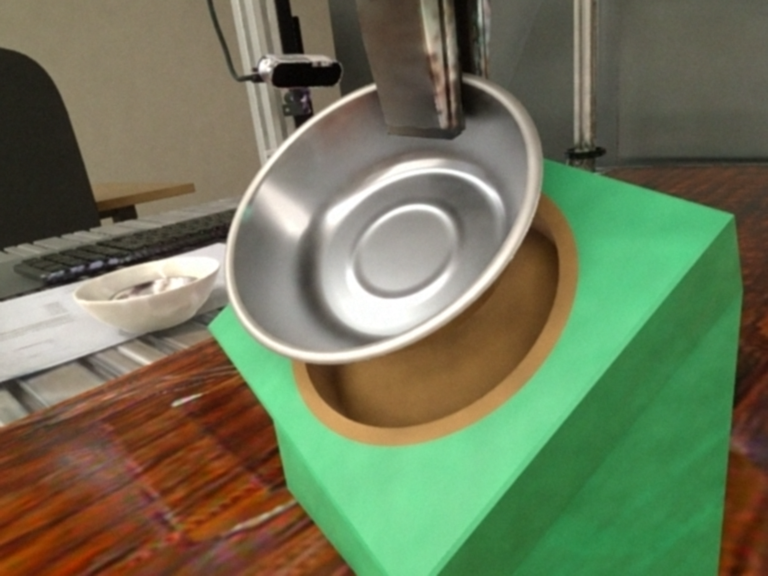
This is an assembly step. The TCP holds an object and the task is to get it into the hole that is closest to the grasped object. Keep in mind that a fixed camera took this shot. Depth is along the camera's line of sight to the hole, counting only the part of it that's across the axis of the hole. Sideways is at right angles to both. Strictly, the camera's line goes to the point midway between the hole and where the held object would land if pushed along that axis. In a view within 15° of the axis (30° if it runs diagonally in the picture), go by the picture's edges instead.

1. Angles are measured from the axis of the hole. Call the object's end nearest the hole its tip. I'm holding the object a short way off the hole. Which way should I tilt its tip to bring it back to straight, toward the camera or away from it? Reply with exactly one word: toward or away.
toward
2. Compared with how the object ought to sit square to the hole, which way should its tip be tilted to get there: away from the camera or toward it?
Toward it
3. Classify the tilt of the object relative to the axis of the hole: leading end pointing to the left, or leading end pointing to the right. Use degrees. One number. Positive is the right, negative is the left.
-1
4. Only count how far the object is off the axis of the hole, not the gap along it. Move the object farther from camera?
No
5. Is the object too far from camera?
Yes
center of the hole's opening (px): (417, 292)
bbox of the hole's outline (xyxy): [302, 185, 559, 427]
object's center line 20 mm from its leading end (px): (367, 203)
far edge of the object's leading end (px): (356, 195)
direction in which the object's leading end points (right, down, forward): [0.43, 0.48, 0.77]
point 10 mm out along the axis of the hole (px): (397, 269)
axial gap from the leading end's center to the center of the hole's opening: 4.1 mm
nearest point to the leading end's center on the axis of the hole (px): (409, 283)
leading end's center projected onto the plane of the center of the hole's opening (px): (412, 260)
